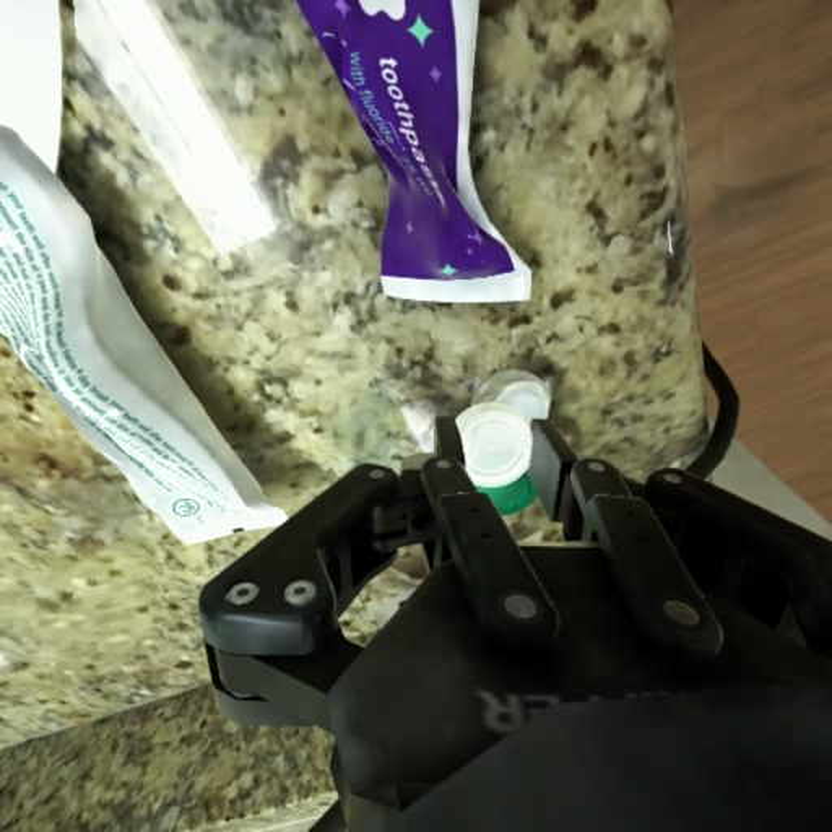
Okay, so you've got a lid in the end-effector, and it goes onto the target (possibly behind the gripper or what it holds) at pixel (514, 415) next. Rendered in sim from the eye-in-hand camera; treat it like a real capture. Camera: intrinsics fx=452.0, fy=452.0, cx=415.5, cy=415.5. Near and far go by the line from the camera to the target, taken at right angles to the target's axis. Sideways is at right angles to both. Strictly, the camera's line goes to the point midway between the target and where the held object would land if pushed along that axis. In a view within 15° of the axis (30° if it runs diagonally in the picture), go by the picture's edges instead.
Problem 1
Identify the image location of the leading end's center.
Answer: [489, 441]
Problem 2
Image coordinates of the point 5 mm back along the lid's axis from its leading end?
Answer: [491, 447]
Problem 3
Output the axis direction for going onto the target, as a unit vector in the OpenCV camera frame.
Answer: [-0.06, -0.54, 0.84]
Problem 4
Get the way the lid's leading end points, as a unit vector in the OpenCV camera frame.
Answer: [0.00, -0.36, 0.93]
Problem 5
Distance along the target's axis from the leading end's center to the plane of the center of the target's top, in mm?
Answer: 10 mm
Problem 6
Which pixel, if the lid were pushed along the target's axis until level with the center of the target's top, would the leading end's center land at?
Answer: [484, 426]
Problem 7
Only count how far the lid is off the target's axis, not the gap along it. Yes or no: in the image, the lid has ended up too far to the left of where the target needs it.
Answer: Yes
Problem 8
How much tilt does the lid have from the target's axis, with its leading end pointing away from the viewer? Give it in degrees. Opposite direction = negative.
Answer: 12.5
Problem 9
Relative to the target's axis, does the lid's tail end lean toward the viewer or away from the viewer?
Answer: toward
